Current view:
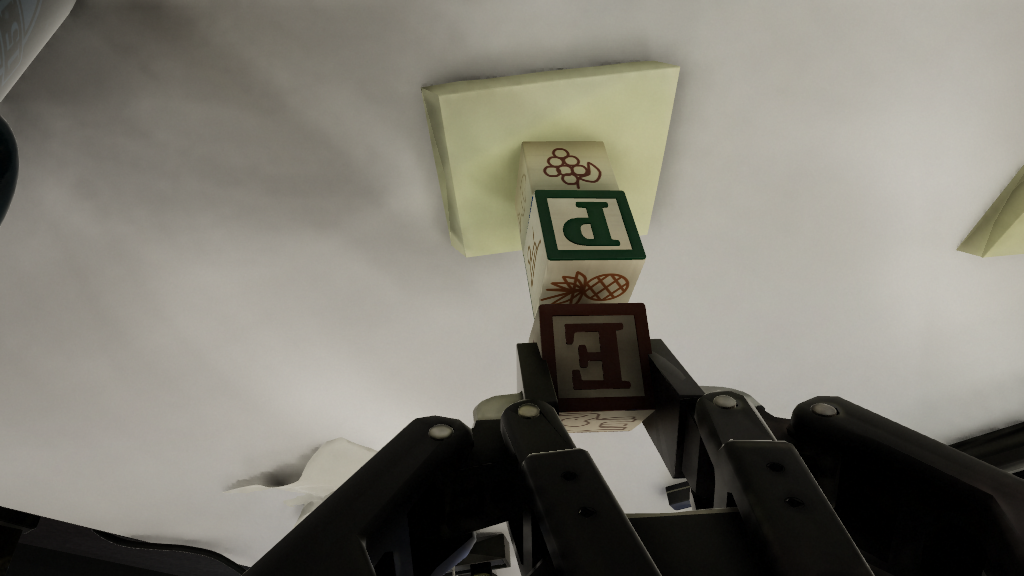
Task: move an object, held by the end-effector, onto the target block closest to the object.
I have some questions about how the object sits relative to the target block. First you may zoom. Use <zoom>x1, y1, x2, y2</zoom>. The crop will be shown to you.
<zoom>430, 220, 700, 490</zoom>
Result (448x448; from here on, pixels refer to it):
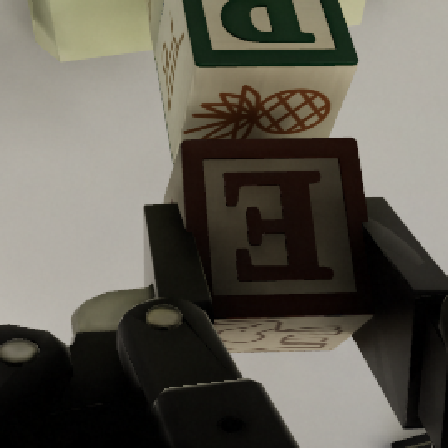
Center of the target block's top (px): [262, 117]
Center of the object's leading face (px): [253, 169]
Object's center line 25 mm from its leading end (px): [267, 309]
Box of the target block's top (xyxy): [171, 62, 361, 168]
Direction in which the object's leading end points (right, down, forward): [-0.04, -0.91, 0.41]
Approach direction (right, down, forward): [-0.11, -0.77, 0.63]
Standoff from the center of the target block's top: 10.9 mm
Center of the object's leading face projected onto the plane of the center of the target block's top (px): [242, 122]
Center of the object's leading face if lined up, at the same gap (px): [273, 165]
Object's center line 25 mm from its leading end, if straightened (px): [281, 294]
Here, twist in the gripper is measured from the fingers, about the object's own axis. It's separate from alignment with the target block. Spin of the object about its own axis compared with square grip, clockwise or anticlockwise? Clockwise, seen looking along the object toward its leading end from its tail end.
Clockwise
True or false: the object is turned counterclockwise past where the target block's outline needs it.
True
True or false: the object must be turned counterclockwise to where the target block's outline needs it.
False
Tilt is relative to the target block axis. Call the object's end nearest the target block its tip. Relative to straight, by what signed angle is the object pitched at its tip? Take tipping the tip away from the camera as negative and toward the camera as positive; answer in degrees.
+14°
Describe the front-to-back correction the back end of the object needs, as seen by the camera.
Leaning toward the camera
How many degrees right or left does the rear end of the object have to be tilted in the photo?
7° right.
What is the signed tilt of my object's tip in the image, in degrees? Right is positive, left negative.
7°
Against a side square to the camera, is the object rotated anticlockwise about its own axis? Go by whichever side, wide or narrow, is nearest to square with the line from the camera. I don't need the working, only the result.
No
